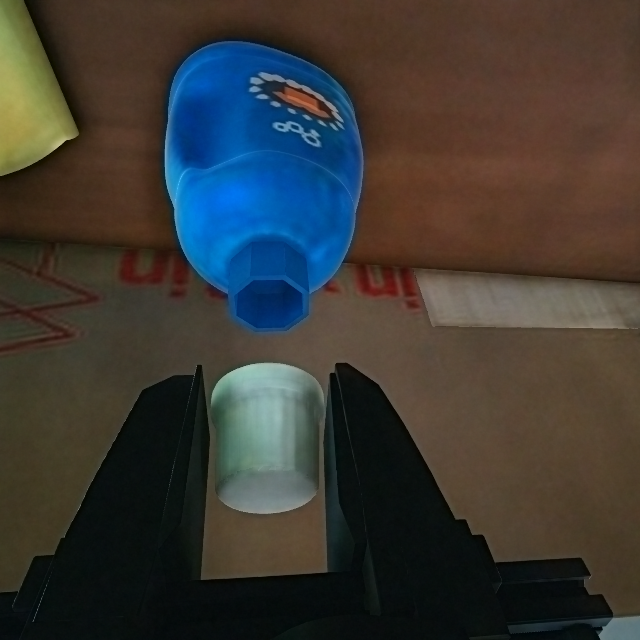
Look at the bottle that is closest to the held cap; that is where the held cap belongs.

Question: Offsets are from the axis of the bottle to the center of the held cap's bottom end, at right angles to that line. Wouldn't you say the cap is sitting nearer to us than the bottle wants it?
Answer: No
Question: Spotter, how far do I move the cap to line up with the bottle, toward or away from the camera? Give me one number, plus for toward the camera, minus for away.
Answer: +12.5 mm
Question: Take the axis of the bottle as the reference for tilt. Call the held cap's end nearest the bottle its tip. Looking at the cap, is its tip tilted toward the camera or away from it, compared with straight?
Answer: away
